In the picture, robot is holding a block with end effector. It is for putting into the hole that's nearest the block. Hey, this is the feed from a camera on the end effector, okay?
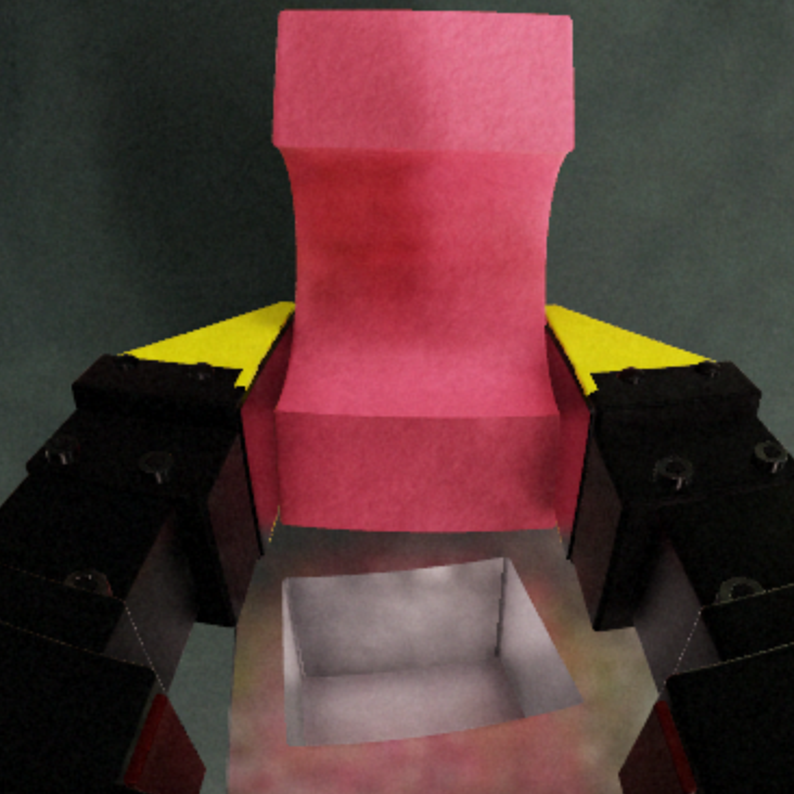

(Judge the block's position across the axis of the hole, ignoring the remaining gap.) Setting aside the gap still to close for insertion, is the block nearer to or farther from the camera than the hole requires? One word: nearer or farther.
farther
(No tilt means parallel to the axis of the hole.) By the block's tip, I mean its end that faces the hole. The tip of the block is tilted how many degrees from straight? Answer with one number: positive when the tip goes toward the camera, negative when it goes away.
+7°
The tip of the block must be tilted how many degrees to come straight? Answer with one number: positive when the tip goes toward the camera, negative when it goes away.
-7°
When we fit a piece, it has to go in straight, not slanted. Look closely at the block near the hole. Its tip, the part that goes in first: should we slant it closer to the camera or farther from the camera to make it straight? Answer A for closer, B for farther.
B
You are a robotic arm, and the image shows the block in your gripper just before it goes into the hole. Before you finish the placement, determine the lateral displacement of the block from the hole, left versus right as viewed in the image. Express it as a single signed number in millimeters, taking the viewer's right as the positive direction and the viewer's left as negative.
+0.7 mm
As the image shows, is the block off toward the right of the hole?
Yes
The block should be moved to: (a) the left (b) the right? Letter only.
a
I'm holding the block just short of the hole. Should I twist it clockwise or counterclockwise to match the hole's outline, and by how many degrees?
Counterclockwise, 10 degrees.
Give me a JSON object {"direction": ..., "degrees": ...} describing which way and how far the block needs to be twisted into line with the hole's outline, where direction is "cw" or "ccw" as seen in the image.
{"direction": "ccw", "degrees": 10}
